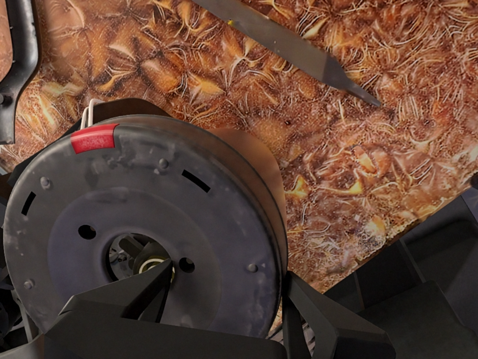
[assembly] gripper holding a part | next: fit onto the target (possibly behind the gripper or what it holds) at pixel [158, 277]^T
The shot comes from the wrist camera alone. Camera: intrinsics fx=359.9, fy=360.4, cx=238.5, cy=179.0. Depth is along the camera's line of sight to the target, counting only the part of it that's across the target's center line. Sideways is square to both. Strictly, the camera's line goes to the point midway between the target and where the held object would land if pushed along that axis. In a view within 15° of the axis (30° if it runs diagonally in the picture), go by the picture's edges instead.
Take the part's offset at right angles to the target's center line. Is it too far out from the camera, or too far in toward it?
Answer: Too far in toward the camera, 17.4 mm.
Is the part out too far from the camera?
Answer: No
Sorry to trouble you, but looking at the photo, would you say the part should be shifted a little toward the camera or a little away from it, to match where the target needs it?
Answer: away
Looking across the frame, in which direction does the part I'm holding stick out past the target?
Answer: To the left.
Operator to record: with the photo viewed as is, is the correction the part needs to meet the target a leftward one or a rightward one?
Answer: Rightward
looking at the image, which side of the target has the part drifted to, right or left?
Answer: left
